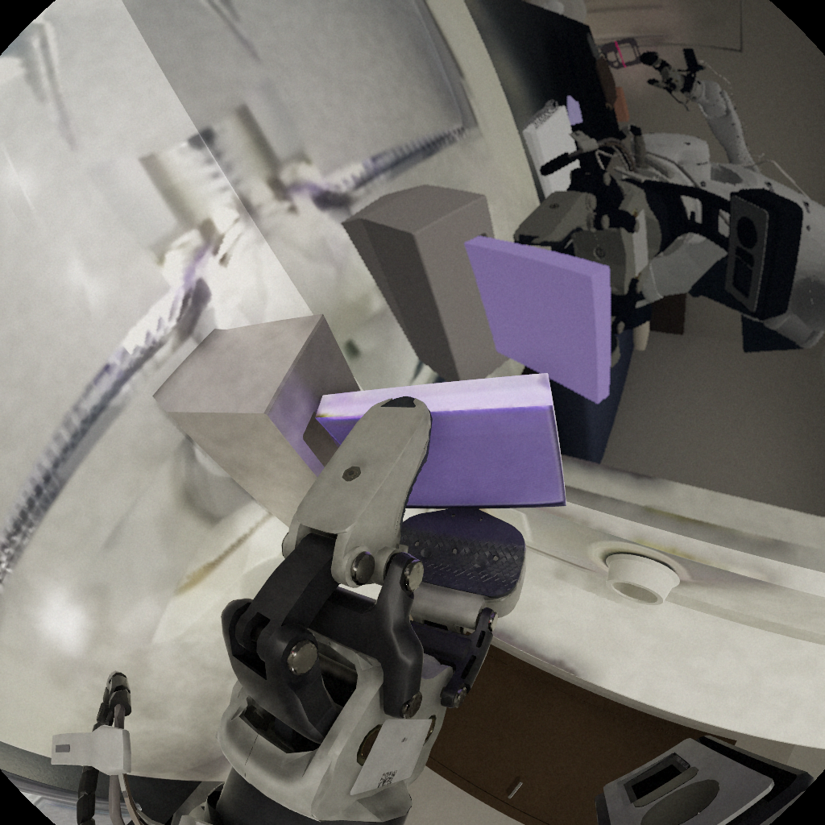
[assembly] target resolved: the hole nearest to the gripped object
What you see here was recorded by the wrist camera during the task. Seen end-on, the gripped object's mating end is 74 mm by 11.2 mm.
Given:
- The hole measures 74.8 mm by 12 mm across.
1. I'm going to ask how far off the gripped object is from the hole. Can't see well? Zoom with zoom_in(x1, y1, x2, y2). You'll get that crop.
zoom_in(240, 220, 660, 640)
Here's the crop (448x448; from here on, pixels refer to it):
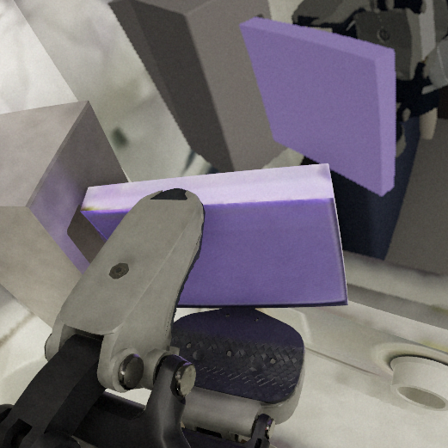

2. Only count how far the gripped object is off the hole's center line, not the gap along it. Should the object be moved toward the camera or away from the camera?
toward the camera

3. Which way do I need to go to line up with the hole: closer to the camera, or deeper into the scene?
Closer to the camera.

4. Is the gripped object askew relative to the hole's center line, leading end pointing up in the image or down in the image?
down

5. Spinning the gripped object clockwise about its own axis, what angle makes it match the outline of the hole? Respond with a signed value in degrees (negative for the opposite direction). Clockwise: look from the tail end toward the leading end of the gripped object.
2

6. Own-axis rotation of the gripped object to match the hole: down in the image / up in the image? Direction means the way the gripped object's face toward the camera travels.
up

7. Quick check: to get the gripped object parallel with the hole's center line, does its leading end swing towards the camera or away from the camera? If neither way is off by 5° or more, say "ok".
towards

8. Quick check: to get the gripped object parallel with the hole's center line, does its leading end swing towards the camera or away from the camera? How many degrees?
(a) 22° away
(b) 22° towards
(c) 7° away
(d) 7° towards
d
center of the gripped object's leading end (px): x=134, y=256
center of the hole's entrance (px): x=114, y=276
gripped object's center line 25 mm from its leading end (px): x=192, y=255
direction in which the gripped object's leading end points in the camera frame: [-0.90, 0.08, 0.43]
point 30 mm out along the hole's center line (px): x=186, y=282
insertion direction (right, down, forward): [-0.94, -0.01, 0.33]
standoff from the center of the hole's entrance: 7.3 mm
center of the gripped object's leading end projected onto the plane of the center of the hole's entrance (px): x=118, y=255
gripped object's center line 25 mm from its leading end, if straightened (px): x=195, y=260
